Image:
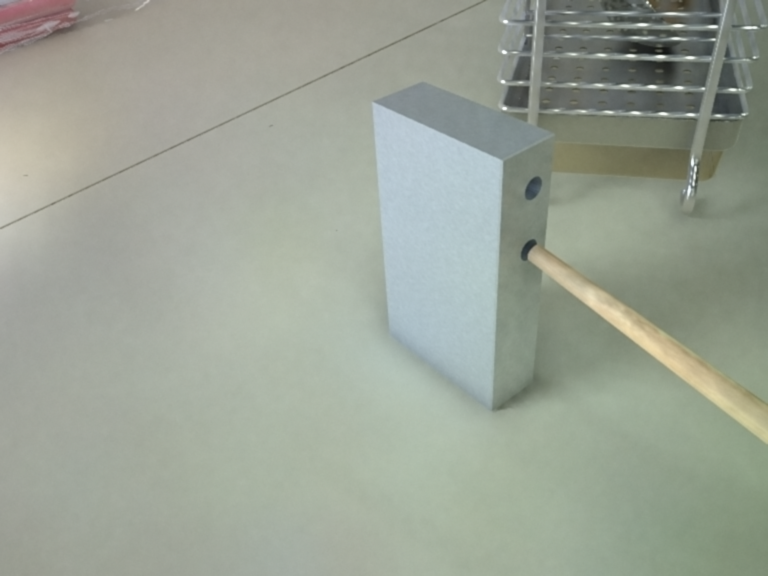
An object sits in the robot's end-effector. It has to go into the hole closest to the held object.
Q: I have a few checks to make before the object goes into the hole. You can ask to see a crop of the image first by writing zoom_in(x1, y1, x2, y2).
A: zoom_in(460, 190, 600, 330)
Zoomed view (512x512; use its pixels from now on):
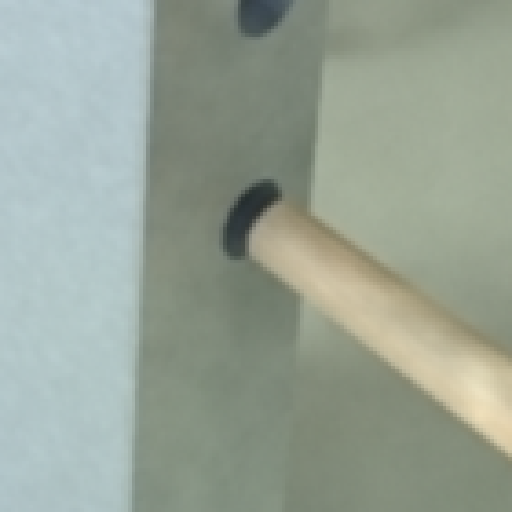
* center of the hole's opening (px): (251, 219)
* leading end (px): (269, 225)
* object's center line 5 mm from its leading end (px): (329, 270)
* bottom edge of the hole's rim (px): (229, 258)
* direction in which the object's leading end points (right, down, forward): [-0.65, -0.57, 0.50]
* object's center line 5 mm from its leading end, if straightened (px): (331, 259)
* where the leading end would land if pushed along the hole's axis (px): (237, 208)
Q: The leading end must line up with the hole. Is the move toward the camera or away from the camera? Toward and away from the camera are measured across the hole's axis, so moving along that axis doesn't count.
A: away
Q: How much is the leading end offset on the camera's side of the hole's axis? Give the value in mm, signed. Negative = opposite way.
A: 2
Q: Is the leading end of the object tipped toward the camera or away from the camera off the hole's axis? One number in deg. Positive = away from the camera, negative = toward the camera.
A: -8
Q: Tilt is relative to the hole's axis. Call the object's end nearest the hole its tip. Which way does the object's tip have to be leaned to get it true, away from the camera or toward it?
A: Away
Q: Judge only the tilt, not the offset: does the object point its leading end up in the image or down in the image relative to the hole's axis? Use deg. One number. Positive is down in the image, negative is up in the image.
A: -7
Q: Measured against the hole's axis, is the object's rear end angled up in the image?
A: no
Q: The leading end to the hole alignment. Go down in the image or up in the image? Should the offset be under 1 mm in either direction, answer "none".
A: none
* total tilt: 10°
